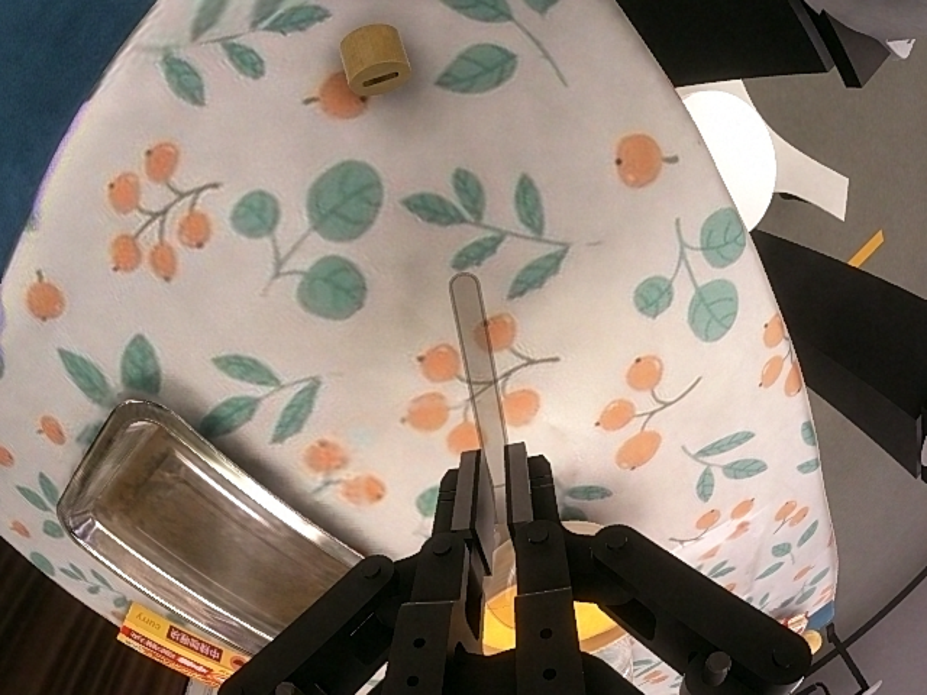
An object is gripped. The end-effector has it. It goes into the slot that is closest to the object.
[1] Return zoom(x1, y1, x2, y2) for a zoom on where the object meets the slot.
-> zoom(210, 0, 600, 390)
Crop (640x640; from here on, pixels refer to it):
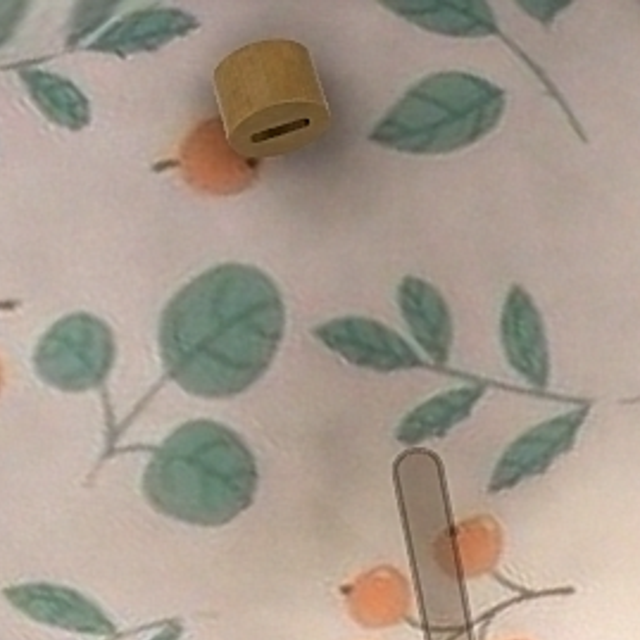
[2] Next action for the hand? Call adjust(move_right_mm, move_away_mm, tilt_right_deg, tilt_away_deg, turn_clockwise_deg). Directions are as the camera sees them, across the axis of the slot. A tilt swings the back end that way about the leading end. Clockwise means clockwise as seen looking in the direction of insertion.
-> adjust(-7.3, -7.6, 6, 7, -8)
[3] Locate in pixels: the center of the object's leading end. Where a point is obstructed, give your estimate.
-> [413, 447]
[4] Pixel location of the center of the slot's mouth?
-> [280, 130]
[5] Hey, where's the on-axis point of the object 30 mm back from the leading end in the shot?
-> [440, 591]
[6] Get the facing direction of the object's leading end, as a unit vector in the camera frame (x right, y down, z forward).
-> [-0.18, -0.98, 0.04]
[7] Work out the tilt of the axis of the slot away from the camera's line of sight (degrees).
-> 59 deg
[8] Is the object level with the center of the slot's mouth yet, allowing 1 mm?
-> No
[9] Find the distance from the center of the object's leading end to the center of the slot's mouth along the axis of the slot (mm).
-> 74 mm
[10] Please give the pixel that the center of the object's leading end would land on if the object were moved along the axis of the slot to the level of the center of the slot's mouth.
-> [317, 136]
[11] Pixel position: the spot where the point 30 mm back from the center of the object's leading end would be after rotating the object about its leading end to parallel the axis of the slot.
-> [455, 587]
